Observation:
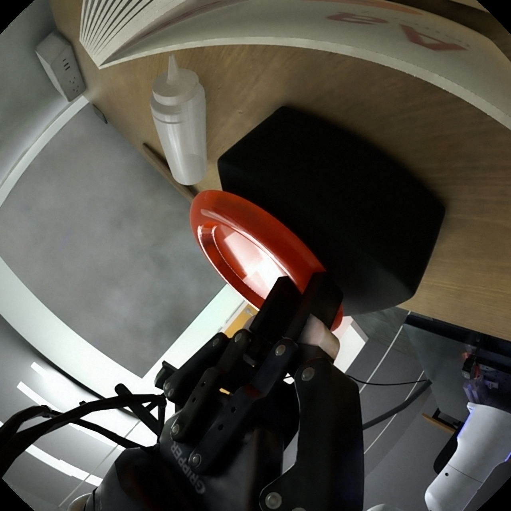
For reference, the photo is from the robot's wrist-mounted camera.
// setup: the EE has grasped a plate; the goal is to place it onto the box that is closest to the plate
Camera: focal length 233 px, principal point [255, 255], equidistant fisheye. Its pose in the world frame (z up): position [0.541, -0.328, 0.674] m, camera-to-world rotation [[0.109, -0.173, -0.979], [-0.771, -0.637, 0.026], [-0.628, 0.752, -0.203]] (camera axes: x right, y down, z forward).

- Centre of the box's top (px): [294, 263]
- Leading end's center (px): [259, 270]
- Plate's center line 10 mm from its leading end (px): [251, 279]
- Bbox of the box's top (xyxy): [205, 147, 428, 319]
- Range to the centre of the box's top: 18.8 cm
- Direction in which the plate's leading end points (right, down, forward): [0.65, -0.66, 0.38]
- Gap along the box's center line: 22 mm
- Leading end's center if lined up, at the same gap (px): [277, 285]
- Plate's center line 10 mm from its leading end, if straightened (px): [251, 280]
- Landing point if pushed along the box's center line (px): [277, 248]

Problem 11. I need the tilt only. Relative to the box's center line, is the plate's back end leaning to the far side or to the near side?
Near side

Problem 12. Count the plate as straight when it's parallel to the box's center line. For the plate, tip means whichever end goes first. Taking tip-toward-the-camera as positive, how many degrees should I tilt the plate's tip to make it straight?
11 degrees

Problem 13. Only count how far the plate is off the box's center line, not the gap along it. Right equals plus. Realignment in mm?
18 mm

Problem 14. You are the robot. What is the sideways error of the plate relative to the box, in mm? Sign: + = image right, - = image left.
-18 mm

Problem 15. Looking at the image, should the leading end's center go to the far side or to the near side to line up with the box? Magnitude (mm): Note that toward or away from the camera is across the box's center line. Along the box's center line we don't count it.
Hard to tell from this view: somewhere between 3 mm to the near side and 9 mm to the far side. A closer look or another angle would help.

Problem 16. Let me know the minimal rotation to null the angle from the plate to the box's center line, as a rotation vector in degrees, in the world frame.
[4, -11, 0]

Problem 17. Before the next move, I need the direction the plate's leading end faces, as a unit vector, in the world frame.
[-0.19, -0.07, -0.98]

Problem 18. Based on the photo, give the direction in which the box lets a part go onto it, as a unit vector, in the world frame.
[0.00, 0.00, -1.00]

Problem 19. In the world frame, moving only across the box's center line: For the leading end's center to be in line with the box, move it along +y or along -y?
-y

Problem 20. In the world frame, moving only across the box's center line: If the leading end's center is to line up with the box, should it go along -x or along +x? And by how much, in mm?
Hard to tell from this view: probably between 4 mm -x and 7 mm +x. I'd look again from closer, or from another side.
